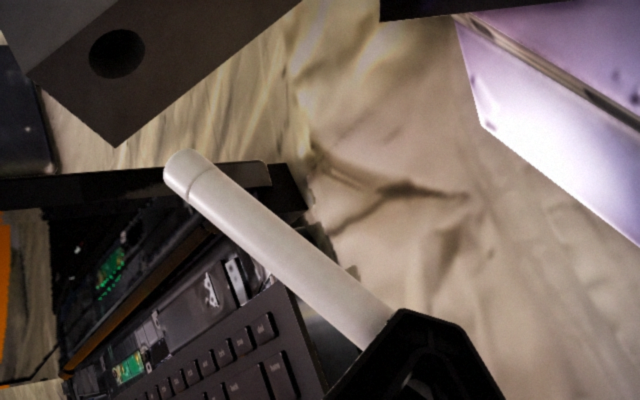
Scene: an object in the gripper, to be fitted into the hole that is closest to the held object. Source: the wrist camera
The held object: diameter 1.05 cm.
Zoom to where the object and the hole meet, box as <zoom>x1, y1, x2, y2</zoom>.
<zoom>0, 0, 370, 370</zoom>
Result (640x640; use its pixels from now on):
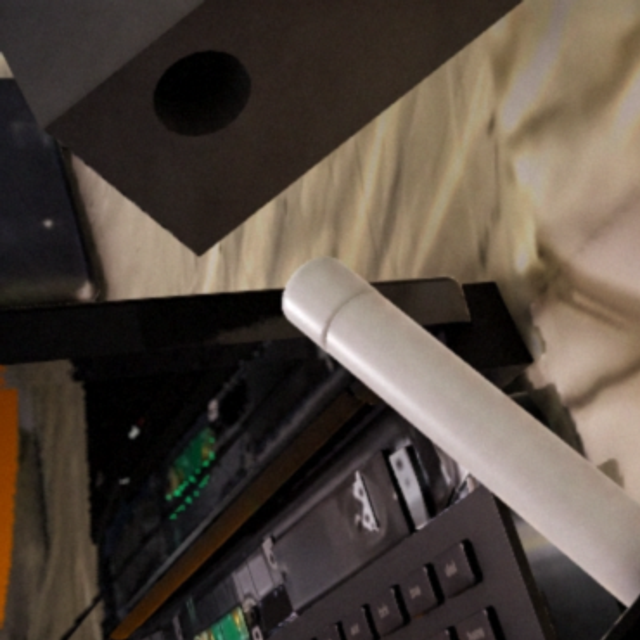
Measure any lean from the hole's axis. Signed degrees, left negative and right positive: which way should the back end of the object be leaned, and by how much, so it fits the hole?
-15.0°
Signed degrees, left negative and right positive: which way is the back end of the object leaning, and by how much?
+15.0°
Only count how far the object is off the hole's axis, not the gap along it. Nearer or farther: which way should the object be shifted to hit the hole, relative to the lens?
Nearer
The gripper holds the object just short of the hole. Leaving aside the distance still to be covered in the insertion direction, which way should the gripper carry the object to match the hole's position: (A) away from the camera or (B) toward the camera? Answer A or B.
B
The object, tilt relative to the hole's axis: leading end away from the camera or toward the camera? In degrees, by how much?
toward, 6.8°
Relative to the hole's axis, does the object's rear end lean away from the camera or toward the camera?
away
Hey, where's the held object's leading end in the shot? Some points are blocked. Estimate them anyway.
(306,283)
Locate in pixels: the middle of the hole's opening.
(202,94)
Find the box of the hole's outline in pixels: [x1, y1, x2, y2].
[153, 51, 250, 135]
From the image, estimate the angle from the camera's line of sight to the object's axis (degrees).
56.8°
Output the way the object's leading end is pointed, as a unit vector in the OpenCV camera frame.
[-0.73, -0.56, 0.39]
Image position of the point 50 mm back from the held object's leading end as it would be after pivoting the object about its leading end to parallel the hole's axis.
(485,565)
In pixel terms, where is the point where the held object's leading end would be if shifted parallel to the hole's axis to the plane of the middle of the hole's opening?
(210,131)
